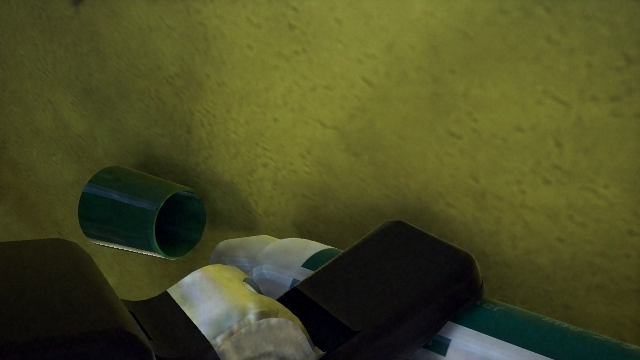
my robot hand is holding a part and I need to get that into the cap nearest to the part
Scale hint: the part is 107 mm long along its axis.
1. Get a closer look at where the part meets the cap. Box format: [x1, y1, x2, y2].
[130, 110, 380, 360]
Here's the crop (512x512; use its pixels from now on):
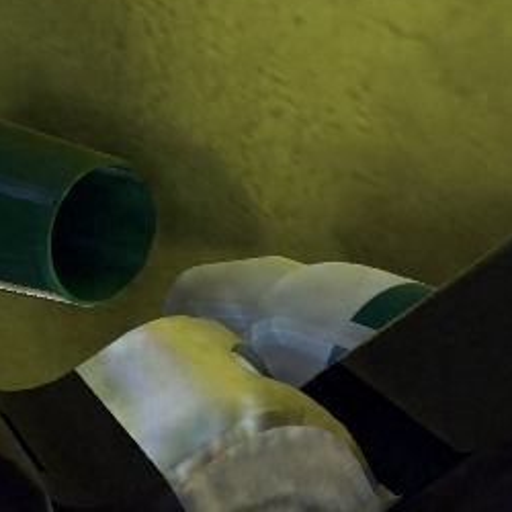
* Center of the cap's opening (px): (103, 233)
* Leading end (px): (196, 305)
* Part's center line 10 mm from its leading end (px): (261, 331)
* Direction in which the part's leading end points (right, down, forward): [-0.70, -0.17, 0.69]
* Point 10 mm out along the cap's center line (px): (173, 251)
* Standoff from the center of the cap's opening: 15.1 mm
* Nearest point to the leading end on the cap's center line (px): (211, 261)
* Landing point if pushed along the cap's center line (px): (89, 274)
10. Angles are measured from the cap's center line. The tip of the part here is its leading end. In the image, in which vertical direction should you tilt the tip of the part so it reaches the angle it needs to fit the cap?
Down
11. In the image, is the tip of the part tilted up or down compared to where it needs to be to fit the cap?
up
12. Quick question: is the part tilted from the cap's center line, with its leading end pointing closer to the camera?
No
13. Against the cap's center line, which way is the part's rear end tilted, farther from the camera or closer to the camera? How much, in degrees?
9.2° closer
